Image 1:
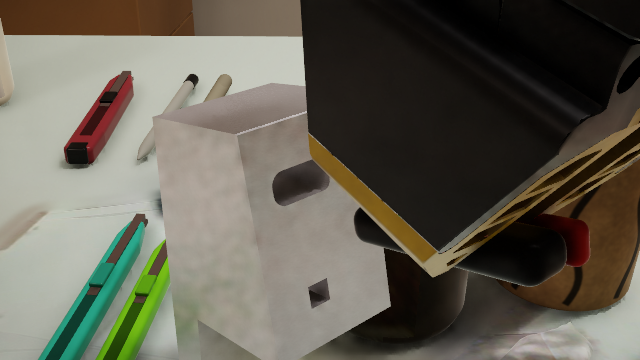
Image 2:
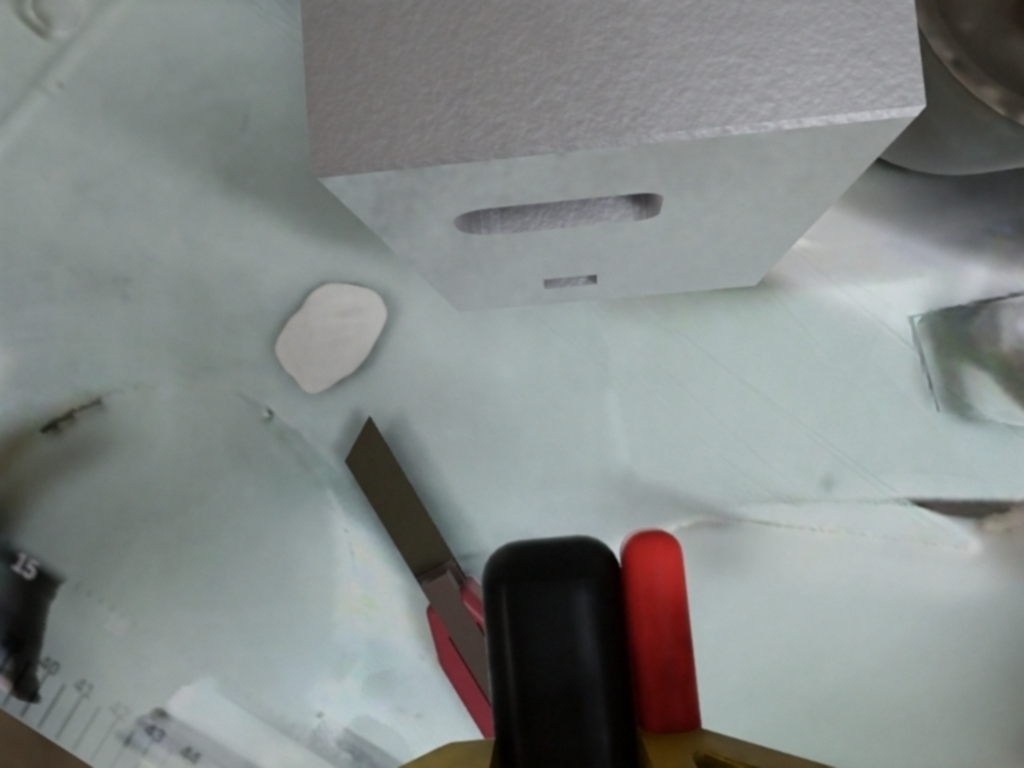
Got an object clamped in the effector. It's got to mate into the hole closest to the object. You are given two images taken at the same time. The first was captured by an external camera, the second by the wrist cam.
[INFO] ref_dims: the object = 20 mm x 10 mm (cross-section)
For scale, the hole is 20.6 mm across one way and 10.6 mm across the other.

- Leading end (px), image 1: (376, 213)
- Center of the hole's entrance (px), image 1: (301, 181)
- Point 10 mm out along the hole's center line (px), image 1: (323, 187)
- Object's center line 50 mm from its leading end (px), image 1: (546, 251)
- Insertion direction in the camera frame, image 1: [-0.63, -0.16, 0.76]
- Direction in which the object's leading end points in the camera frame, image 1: [-0.64, -0.12, 0.76]
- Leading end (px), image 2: (580, 534)
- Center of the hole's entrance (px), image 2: (557, 215)
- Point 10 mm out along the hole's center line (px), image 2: (565, 315)
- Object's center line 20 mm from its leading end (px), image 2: (600, 740)
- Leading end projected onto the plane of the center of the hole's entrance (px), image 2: (555, 223)
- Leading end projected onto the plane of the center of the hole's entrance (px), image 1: (302, 191)

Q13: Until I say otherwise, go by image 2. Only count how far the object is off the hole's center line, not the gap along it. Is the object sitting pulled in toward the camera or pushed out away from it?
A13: Pushed out away from the camera, 3.1 mm.

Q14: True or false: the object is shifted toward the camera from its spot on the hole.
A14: False

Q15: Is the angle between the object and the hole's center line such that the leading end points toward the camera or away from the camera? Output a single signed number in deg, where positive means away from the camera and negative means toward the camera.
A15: 2.3

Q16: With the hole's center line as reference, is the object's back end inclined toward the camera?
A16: Yes

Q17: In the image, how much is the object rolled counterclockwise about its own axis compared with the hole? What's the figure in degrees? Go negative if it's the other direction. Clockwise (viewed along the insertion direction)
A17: -2.2

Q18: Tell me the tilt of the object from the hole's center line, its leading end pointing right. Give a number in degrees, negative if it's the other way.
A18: -1.0

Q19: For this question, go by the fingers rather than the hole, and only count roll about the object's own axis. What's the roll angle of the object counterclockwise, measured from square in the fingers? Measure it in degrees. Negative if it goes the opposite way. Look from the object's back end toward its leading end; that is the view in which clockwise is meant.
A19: 1.8

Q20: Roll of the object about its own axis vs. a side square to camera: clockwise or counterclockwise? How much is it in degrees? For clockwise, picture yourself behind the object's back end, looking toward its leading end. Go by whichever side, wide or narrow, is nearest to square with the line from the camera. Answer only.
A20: Clockwise, 0.4°
